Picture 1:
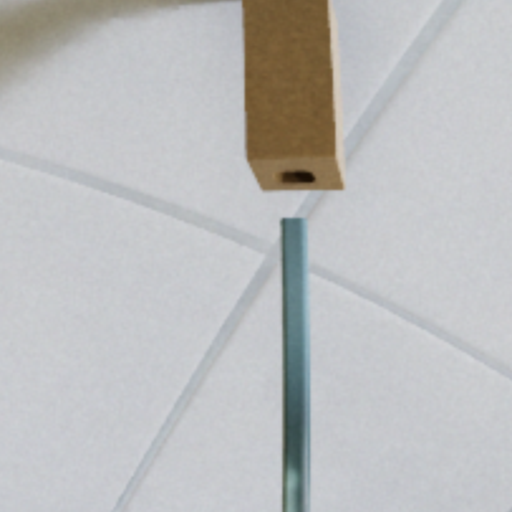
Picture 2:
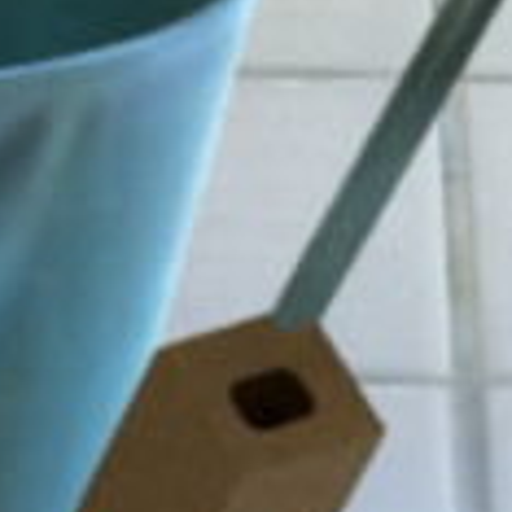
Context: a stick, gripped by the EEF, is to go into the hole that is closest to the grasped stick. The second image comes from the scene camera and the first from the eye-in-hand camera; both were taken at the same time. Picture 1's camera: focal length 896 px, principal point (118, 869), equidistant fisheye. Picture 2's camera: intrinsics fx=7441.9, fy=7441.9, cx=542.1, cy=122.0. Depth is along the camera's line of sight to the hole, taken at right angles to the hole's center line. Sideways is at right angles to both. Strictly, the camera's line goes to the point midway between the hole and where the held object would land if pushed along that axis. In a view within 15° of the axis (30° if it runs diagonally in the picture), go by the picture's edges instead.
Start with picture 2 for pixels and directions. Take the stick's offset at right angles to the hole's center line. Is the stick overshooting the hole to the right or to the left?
left

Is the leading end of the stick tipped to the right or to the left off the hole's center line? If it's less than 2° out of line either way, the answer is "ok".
ok
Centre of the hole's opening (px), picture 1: (294, 177)
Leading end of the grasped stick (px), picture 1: (293, 220)
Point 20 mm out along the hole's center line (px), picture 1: (295, 281)
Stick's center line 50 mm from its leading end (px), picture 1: (295, 509)
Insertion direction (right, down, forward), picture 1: [0.02, -0.95, -0.32]
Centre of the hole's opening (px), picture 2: (272, 399)
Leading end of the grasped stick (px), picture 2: (296, 314)
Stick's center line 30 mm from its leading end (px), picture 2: (419, 96)
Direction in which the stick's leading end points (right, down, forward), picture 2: [-0.34, 0.58, 0.74]
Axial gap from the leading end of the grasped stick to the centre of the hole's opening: 9 mm
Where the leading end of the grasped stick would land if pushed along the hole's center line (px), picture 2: (261, 380)
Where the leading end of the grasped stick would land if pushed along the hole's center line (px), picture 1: (293, 172)

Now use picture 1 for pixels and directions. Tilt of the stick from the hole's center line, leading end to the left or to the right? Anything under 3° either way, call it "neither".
neither

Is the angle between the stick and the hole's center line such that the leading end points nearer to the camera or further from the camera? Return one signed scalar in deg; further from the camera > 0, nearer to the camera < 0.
-1
